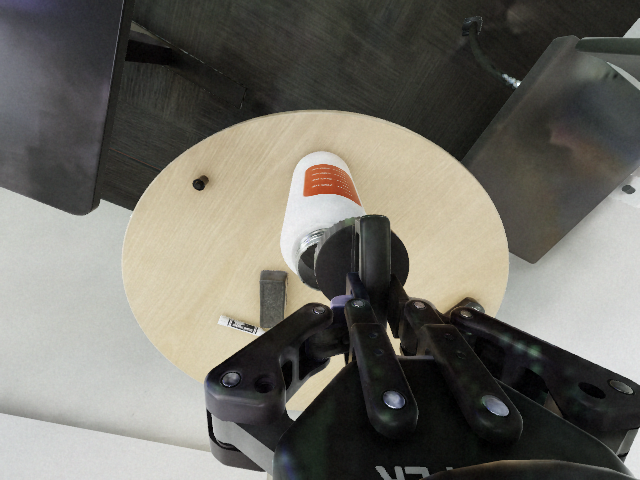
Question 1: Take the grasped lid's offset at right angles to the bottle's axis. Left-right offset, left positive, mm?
-24 mm

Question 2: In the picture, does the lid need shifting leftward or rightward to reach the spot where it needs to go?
It needs shifting leftward.

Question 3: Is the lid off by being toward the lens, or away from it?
Toward the lens, 14 mm.

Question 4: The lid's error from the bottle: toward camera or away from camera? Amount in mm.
Toward camera, 14 mm.

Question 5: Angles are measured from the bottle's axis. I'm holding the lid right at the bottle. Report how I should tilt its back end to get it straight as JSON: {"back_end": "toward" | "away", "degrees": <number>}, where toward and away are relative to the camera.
{"back_end": "away", "degrees": 14}

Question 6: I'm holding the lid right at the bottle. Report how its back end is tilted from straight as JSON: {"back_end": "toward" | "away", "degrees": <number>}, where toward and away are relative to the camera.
{"back_end": "toward", "degrees": 14}

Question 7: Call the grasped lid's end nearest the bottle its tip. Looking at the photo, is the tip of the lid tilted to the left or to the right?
To the left.
